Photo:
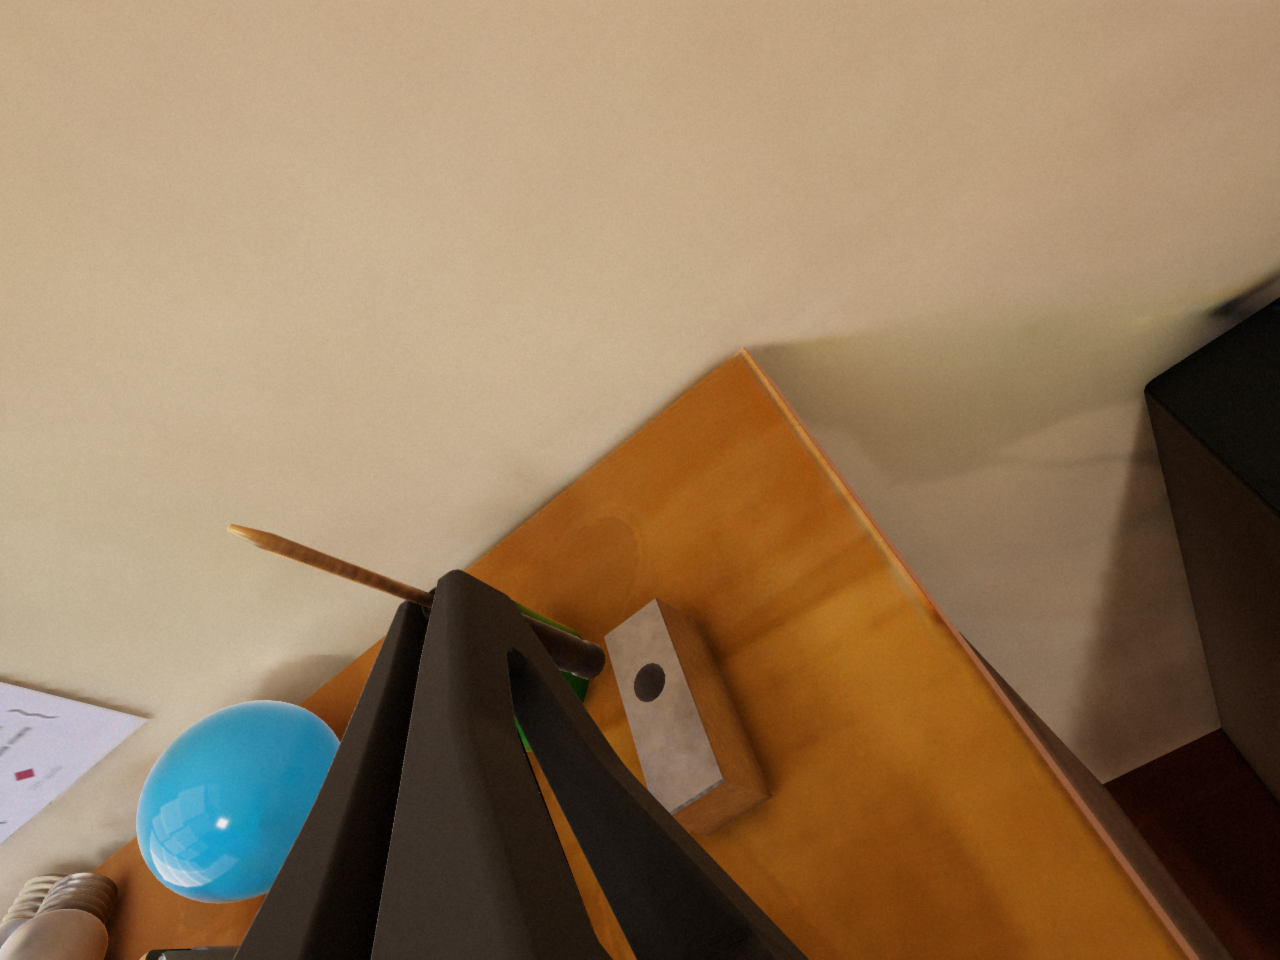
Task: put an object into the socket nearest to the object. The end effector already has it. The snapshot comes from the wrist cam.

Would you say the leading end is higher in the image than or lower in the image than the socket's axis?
lower
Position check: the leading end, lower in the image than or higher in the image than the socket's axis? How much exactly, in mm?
1.1 mm lower
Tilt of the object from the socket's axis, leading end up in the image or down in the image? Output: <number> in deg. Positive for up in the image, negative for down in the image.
+2.0
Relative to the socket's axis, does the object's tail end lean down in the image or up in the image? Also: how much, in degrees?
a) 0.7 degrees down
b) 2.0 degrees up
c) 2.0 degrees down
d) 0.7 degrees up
c
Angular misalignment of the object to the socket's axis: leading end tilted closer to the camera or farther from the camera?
farther
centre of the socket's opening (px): (649, 682)
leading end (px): (591, 661)
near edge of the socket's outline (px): (663, 688)
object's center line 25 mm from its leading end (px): (518, 634)
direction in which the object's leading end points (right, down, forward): [0.47, 0.41, 0.78]
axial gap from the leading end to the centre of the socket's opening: 19.1 mm
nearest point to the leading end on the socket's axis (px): (594, 656)
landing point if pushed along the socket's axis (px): (646, 687)
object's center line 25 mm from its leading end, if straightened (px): (502, 621)
